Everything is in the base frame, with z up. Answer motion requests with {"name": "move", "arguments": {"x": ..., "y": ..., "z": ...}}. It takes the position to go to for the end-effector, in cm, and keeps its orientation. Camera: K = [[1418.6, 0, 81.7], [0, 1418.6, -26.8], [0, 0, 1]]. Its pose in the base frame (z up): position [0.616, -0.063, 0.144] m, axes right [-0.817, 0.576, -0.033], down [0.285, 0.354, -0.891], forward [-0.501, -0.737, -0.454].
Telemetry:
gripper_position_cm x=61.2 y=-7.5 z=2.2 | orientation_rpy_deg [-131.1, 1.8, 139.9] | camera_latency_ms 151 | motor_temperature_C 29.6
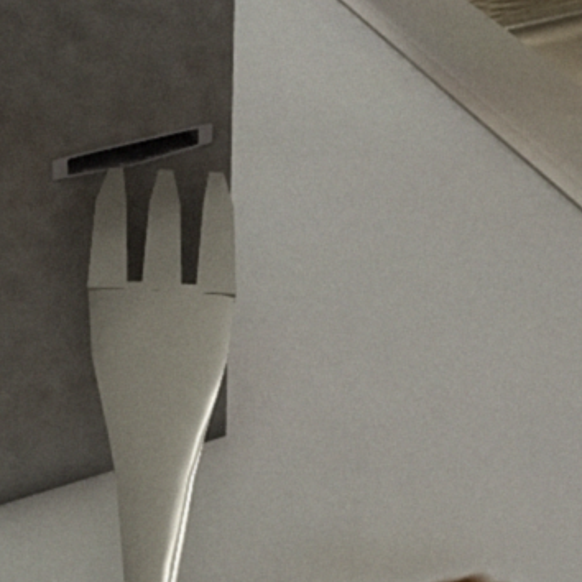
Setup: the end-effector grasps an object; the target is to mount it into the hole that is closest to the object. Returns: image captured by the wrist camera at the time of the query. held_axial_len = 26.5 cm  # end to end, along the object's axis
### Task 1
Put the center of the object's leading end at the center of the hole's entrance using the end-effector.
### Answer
{"name": "move", "arguments": {"x": 61.3, "y": -8.0, "z": 2.2}}
